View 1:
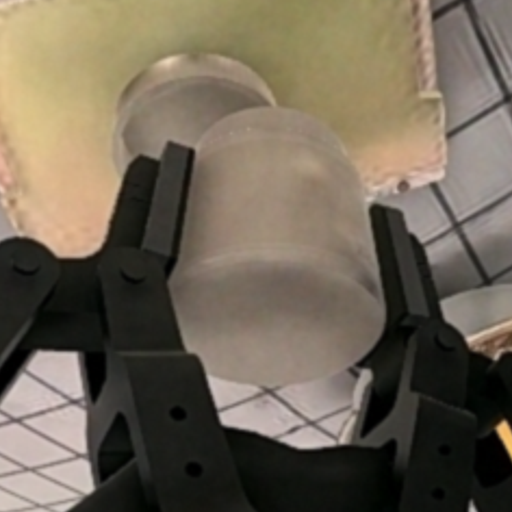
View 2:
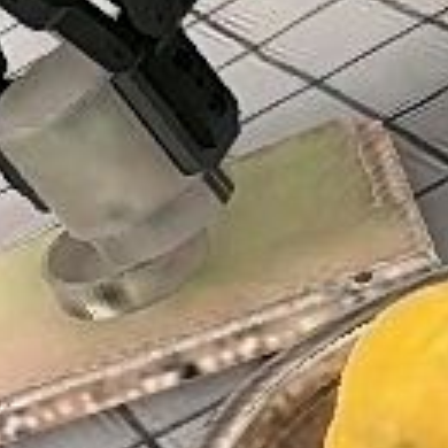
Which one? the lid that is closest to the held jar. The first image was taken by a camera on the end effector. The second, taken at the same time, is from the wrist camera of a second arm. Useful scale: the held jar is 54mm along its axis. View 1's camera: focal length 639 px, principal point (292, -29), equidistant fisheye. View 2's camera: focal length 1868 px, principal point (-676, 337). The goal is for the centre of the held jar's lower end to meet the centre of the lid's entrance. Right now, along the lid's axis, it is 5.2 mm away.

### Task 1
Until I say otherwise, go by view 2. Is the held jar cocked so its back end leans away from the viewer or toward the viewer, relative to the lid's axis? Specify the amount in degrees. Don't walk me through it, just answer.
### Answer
away, 3 degrees
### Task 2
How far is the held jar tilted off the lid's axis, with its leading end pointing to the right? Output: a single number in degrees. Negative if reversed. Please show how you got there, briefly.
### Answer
Leading end at (167, 215)
50 mm back along its center line: (63, 88)
If it were straight, that would be at (92, 74)
The difference has a component of 31.7 px to the left
At about 3.84 px/mm, that's 31.7 / 3.84 = 8.3 mm
Its back end leans asin(8.3 / 50) = 10° that way, so its leading end points to the right
So: 10
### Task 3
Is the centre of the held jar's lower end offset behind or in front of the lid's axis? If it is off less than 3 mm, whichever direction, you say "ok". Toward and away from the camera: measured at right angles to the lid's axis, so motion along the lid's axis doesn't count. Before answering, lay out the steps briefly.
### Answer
View 2: leading end at (167, 215), lid at (115, 238)
View 1: leading end at (270, 170), lid at (199, 151)
Let g be the gap along the axis, d the offset away from view 2's camera, and s the offset to the right in view 2
s ≈ 15.4 mm
In view 2 it looks -0.4 mm out along the axis: 0.89 g + 0.46 d - 0.01 s = -0.4
In view 1 it looks 7.5 mm out along the axis: 0.61 g - 0.75 d - 0.25 s = 7.5
Solving: g = 5.3 mm, d = -10.8 mm
So: in front
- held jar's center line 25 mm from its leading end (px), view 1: (270, 236)
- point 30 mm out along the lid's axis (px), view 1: (210, 228)
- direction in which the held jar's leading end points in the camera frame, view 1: [-0.03, -0.38, 0.93]
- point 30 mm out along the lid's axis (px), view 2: (71, 158)
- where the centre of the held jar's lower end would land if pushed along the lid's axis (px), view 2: (175, 229)
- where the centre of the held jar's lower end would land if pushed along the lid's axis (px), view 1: (266, 158)
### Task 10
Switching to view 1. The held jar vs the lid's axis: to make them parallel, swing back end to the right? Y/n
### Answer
yes
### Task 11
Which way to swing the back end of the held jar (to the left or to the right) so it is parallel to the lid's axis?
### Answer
right
